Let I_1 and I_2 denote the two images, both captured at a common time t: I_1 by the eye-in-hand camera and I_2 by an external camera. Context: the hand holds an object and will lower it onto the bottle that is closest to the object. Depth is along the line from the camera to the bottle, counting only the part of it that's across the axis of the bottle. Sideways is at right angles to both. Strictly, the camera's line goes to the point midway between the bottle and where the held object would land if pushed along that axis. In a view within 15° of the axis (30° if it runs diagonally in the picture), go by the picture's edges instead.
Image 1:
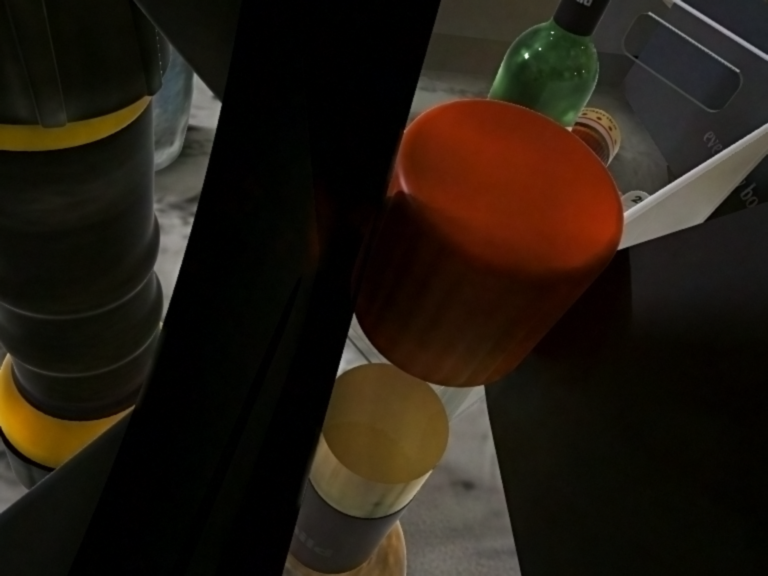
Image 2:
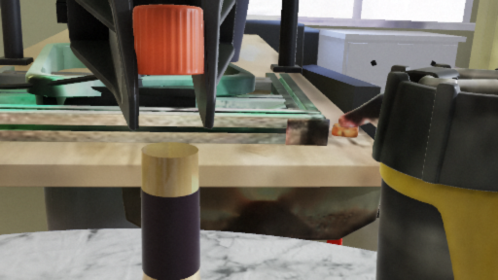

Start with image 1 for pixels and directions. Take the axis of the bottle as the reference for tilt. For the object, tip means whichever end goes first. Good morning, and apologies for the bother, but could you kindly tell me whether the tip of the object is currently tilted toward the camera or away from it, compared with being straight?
Away
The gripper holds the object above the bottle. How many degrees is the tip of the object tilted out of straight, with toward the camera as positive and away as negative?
-4.8°
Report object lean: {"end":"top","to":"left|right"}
{"end":"top","to":"right"}
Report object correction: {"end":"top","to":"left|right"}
{"end":"top","to":"left"}
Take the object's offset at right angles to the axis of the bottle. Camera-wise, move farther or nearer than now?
Nearer
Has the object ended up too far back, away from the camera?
Yes
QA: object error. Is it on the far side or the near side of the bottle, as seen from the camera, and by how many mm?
Far side, 2.4 mm
